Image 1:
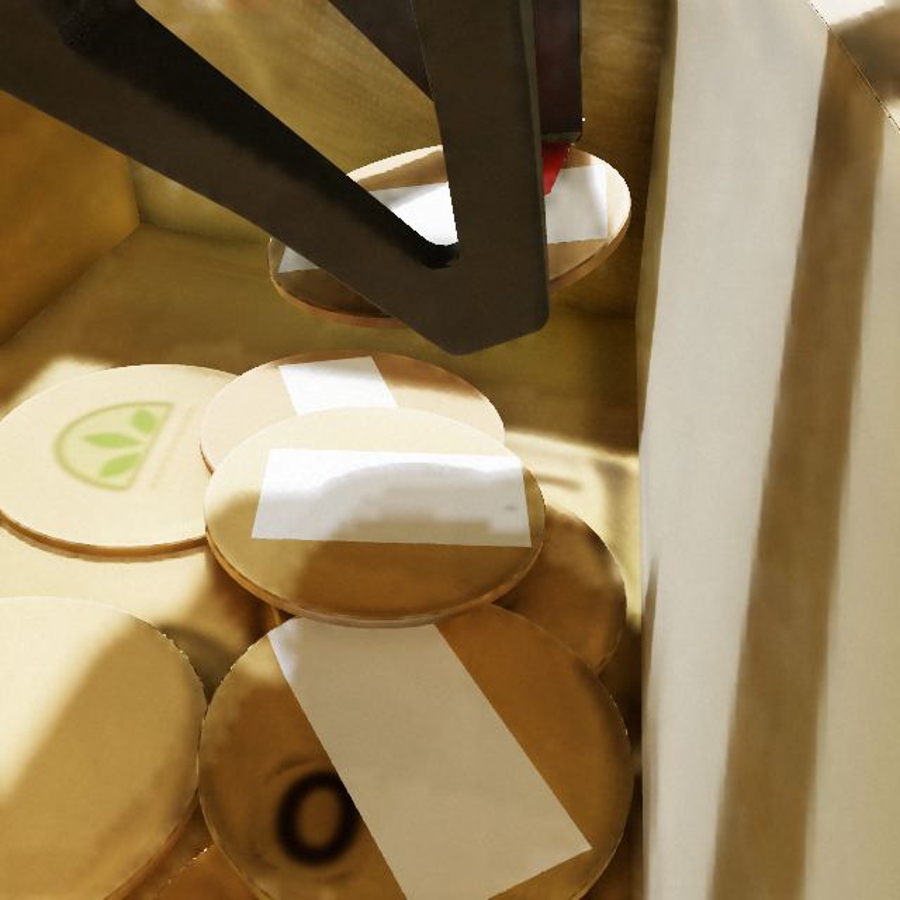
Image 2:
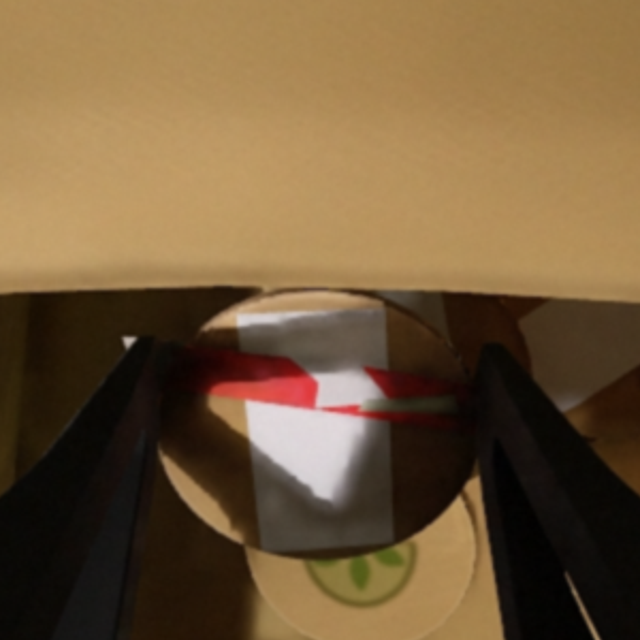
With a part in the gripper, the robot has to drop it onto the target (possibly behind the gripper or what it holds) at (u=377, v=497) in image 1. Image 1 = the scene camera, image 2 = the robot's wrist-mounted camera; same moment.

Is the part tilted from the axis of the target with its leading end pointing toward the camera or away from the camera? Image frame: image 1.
away
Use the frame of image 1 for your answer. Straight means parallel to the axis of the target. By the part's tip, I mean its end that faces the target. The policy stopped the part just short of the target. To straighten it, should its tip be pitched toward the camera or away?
Its tip should be pitched toward the camera.
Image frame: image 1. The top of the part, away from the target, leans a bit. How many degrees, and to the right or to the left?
14° to the left
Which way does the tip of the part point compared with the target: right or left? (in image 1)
Right
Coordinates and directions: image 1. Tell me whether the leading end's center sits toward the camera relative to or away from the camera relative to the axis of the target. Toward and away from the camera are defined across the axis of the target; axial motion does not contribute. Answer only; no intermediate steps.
away
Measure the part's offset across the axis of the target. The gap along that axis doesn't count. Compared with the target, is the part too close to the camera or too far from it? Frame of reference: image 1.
Too far
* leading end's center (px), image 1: [447, 228]
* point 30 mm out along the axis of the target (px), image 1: [385, 337]
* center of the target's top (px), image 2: [405, 378]
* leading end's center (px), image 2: [317, 429]
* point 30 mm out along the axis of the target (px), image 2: [410, 438]
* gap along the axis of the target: 41.1 mm
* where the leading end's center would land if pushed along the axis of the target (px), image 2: [332, 350]
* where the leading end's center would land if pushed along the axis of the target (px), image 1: [429, 446]
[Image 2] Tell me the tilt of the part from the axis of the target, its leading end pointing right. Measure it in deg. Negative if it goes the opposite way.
-6
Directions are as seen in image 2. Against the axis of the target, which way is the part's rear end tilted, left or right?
right
